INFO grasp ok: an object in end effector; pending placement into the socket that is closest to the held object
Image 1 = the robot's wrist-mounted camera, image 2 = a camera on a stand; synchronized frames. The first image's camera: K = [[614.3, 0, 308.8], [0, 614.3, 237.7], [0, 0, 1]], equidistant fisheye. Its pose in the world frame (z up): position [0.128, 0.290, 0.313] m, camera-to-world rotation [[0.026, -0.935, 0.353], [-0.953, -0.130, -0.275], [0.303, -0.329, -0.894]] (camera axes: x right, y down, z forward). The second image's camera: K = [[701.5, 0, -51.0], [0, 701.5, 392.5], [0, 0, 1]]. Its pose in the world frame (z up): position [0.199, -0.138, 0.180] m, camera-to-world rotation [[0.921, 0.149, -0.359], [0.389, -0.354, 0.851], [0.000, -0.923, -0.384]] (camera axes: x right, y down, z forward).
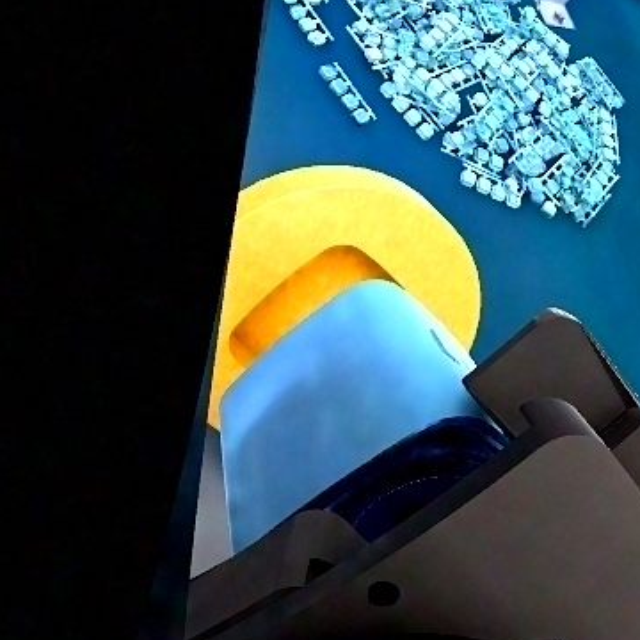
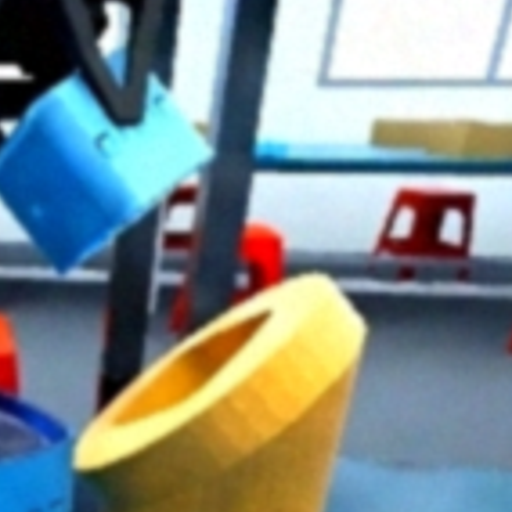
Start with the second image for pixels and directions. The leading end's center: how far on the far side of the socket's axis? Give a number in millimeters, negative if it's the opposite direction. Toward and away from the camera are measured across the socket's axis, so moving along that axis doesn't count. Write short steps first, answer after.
The second image: leading end at (134, 219), socket at (187, 371)
The first image: leading end at (357, 400), socket at (332, 338)
Let g be the gap along the axis, d the offset away from the second image's camera, and s the offset to the right in the second image
s ≈ 25.9 mm
In the second image it looks 72.9 mm out along the axis: 0.98 g + 0.21 d - 0.01 s = 72.9
In the first image it looks -0.3 mm across the axis (right is positive): -0.94 d + 0.33 s = -0.3
Solving: g = 72.6 mm, d = 9.4 mm
Final answer: 9.4
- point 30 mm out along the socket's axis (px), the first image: (349, 379)
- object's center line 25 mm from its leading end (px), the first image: (377, 451)
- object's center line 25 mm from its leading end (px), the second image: (102, 178)
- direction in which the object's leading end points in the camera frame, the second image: [0.61, 0.79, 0.01]
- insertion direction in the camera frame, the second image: [0.64, 0.77, 0.02]
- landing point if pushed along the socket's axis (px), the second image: (229, 334)
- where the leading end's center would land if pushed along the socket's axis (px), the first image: (311, 290)

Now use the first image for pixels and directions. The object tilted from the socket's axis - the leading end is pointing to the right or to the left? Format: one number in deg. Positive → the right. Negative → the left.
1
